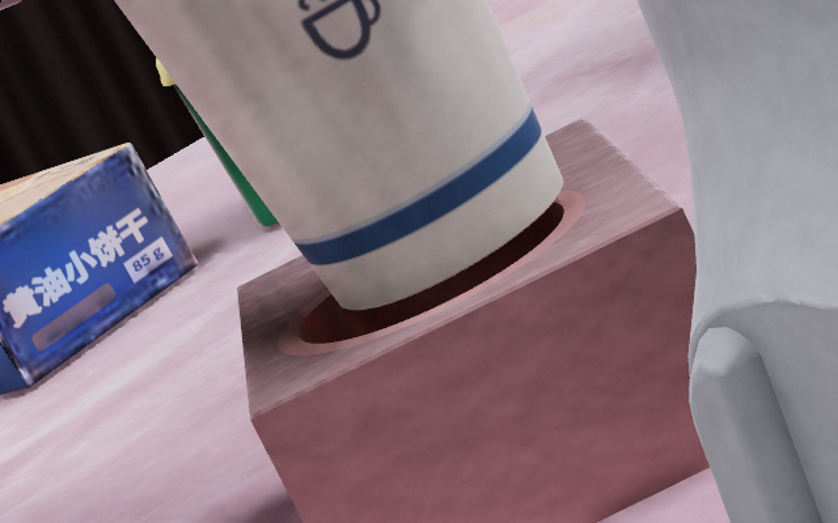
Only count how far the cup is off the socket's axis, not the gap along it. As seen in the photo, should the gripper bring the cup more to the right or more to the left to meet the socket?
It should bring it more to the left.
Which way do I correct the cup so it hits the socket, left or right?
left
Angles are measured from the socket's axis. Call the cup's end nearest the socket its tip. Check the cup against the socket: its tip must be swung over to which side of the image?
Left
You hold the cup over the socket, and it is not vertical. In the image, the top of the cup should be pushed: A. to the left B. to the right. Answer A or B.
B
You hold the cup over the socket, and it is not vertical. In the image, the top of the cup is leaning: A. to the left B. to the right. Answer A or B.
A
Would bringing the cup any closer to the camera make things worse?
No
